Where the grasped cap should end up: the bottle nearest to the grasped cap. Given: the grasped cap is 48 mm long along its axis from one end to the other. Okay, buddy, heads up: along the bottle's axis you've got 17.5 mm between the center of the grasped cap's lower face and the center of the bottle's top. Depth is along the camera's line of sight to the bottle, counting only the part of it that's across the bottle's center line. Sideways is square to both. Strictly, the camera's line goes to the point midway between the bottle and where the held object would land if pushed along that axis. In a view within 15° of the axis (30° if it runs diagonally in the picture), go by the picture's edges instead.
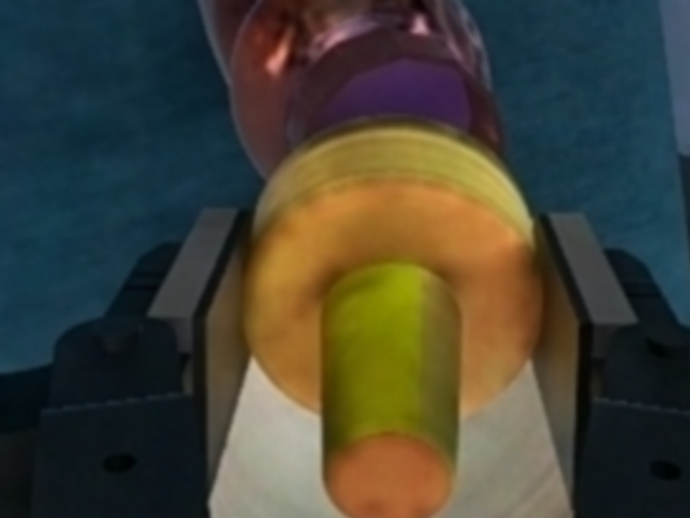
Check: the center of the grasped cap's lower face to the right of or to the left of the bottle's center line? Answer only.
Left
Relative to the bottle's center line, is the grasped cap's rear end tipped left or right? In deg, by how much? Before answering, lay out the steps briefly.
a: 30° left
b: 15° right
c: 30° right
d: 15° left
Leading end at (392, 233)
30 mm back along its center line: (390, 371)
If it were straight, that would be at (447, 339)
The difference has a component of 66.0 px left
At about 8.25 px/mm, that's 66.0 / 8.25 = 8.0 mm
Its rear end leans asin(8.0 / 30) = 15° that way, so its leading end points right
Answer: d
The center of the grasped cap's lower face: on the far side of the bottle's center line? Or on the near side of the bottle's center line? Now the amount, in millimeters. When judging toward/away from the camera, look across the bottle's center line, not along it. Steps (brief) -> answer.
Leading end at (392, 233), bottle at (404, 154)
Gap along the axis ≈ 17.5 mm
Pushed straight on, it lands at (368, 187)
Its miss has a component of 9.9 px to the far side
Scale that way ≈ 5.55 px/mm
Offset = 9.9 / 5.55 = 1.8 mm
Answer: Far side, 1.8 mm
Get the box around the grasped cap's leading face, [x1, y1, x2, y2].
[256, 111, 528, 345]
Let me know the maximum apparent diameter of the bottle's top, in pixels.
213 px
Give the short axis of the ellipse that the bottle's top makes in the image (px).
192 px
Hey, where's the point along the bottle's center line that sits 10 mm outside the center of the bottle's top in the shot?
(419, 177)
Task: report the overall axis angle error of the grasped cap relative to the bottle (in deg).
15°
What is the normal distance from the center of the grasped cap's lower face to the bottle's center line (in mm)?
8.1 mm
